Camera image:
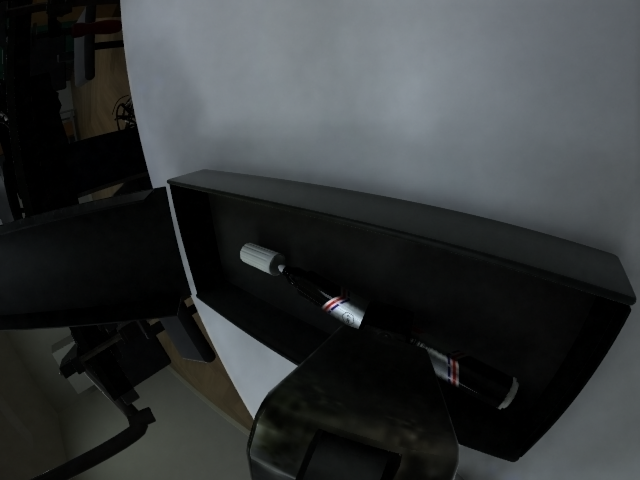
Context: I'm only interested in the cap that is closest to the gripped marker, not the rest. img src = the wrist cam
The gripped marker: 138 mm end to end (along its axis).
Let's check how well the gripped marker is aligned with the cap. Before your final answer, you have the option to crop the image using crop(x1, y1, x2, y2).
crop(240, 210, 340, 310)
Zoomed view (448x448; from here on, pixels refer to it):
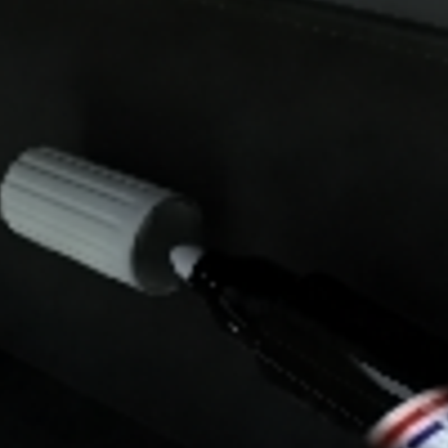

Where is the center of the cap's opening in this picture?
(170, 245)

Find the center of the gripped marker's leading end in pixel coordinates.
(173, 251)

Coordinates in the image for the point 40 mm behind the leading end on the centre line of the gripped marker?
(423, 401)

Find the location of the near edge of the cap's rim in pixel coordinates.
(142, 234)

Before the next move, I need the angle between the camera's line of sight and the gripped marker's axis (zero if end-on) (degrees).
55°

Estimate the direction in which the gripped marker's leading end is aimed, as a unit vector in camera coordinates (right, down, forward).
[-0.77, -0.38, 0.51]

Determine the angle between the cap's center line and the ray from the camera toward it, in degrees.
50°

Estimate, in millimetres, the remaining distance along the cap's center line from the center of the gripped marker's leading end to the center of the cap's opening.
2 mm

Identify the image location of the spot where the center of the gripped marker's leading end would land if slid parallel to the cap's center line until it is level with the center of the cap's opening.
(161, 245)

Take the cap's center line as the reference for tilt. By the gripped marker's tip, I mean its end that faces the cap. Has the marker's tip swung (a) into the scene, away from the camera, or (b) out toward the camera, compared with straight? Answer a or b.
b

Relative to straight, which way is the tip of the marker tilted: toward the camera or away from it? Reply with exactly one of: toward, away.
toward

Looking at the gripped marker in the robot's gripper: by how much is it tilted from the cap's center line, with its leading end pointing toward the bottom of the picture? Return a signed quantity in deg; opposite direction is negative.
-8

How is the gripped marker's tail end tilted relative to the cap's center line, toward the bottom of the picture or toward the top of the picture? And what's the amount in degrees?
down, 8°

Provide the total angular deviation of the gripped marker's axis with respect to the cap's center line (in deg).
9°
